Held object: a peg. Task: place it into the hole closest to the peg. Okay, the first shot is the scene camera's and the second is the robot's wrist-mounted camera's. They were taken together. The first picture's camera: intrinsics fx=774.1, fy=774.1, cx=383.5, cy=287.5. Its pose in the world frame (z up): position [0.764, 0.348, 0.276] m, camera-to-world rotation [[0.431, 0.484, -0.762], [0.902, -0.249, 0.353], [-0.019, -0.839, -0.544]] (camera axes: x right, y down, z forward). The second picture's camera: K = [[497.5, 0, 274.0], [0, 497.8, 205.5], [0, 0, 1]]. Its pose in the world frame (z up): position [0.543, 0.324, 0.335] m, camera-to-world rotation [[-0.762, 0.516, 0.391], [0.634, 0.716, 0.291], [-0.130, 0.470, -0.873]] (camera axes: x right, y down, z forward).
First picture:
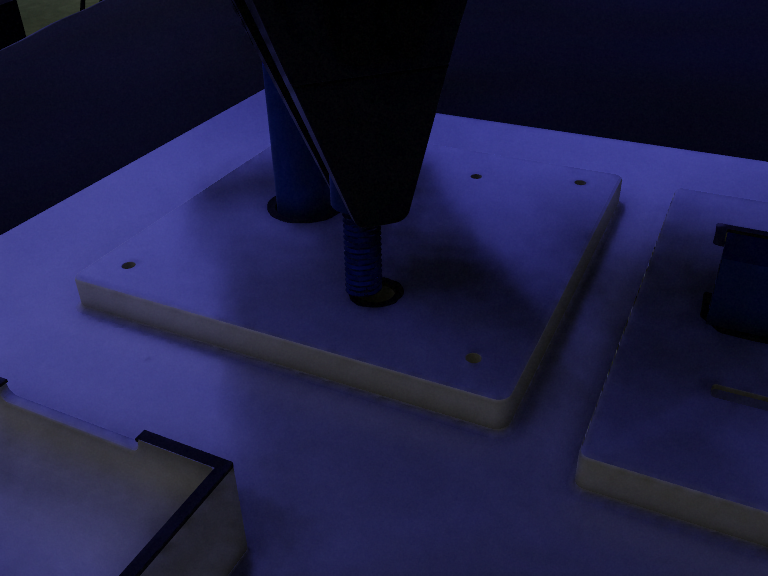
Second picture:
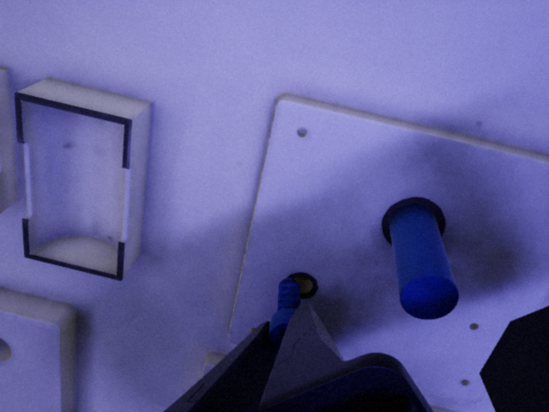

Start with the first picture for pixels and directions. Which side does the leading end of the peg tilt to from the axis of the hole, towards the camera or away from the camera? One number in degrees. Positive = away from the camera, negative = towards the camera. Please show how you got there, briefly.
Leading end at [364, 288]
10 mm back along its center line: [362, 248]
If it were straight, that would be at [362, 250]
The difference has a component of 2.1 px away from the camera
At about 2.3 px/mm, that's 2.1 / 2.3 = 0.9 mm
Its back end leans asin(0.9 / 10) = 5° that way, so its leading end points towards the camera
So: -5

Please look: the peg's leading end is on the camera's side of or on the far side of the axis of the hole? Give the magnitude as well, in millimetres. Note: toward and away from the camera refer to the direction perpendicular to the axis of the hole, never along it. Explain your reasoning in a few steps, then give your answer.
The first picture: leading end at [364, 288], hole at [375, 291]
The second picture: leading end at [289, 286], hole at [301, 285]
Let g be the gap along the axis, d the offset away from the first picture's camera, and s the offset to the right in the first picture
s ≈ -2.7 mm
In the first picture it looks 0.7 mm out along the axis: 0.84 g + 0.55 d = 0.7
In the second picture it looks -4.5 mm across the axis (right is positive): 0.93 d + 0.36 s = -4.5
Solving: g = 3.3 mm, d = -3.8 mm
So: 3.8 mm to the camera's side
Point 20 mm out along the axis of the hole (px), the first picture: [373, 214]
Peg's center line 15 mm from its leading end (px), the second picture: [288, 312]
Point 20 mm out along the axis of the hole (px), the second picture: [296, 319]
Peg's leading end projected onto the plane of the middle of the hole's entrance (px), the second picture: [290, 281]
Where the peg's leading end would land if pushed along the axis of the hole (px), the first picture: [364, 301]
